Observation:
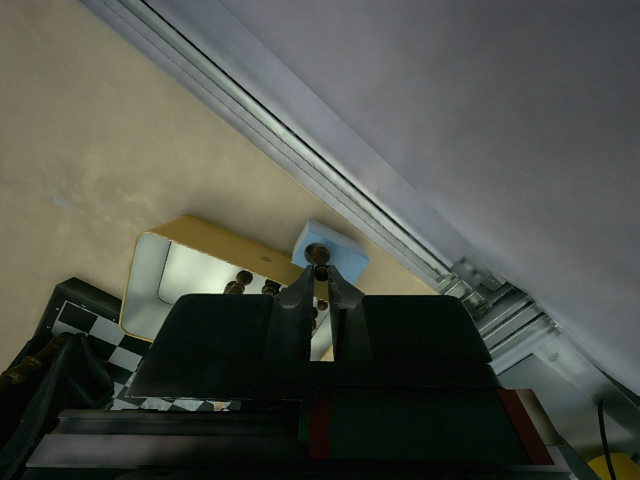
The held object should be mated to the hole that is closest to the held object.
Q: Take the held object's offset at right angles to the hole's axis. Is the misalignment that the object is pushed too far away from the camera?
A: No

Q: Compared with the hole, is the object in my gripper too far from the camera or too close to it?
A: It's too close to the camera.

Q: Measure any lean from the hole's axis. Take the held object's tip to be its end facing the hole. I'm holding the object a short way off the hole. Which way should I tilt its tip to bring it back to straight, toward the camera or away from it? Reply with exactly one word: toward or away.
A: away

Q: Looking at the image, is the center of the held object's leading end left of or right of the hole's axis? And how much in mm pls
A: 4.1 mm right

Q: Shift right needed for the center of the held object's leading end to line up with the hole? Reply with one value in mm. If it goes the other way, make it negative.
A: -4.1

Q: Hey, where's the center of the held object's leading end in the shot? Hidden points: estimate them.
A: (320, 253)

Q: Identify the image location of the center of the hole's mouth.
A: (315, 253)

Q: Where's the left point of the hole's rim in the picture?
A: (304, 254)

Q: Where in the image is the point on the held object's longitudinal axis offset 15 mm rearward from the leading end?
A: (321, 266)

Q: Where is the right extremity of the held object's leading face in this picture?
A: (329, 252)

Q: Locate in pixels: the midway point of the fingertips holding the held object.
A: (322, 261)

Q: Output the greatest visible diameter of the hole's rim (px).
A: 24

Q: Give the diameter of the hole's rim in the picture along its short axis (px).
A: 21

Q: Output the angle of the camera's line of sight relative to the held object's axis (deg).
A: 43

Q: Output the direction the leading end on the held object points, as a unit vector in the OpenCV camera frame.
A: [-0.05, -0.63, 0.77]

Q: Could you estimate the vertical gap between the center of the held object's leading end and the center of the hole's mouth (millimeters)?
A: 3.4

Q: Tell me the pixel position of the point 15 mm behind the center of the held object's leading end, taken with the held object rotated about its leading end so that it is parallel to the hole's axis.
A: (321, 261)

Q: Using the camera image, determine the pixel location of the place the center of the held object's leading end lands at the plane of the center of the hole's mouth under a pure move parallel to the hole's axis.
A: (320, 251)
